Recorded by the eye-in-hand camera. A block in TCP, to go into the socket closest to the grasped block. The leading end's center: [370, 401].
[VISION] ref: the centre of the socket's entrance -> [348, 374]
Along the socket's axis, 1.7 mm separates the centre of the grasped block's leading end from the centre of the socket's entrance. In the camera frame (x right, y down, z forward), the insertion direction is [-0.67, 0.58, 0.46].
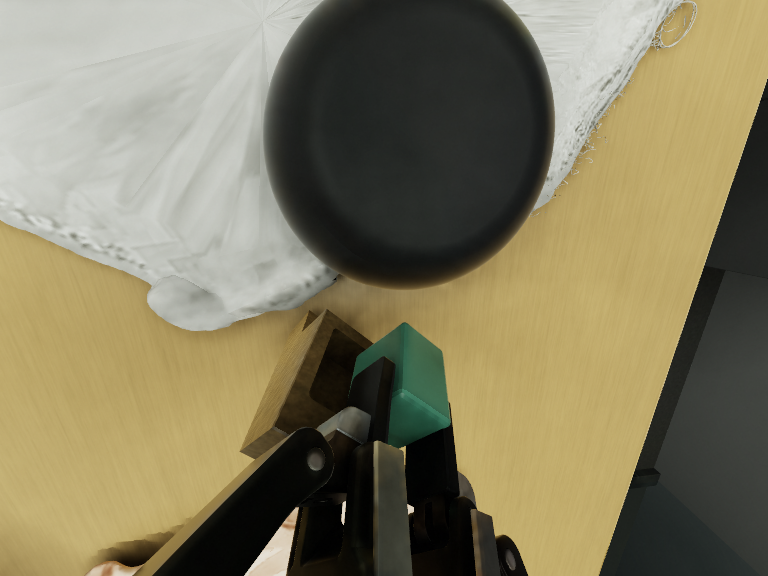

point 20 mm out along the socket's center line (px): [374, 355]
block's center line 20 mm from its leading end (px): [398, 384]
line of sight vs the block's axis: 48 degrees
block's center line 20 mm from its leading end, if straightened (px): [398, 384]
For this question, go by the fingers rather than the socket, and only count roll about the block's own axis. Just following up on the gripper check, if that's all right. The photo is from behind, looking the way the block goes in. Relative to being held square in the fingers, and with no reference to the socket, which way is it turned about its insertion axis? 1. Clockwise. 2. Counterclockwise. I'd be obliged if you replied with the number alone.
2
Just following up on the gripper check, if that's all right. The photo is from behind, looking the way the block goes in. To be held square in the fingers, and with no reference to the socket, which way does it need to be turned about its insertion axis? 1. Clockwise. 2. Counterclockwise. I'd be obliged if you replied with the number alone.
1
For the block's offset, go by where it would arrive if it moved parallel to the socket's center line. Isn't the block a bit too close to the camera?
No
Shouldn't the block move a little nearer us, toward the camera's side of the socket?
Yes
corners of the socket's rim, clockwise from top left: [334, 326], [378, 358], [366, 432], [307, 396]
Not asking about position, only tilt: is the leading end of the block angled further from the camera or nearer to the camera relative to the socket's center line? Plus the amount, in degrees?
0 degrees
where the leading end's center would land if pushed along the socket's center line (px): [368, 402]
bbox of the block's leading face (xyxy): [339, 355, 393, 455]
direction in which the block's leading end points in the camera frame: [-0.68, 0.57, 0.46]
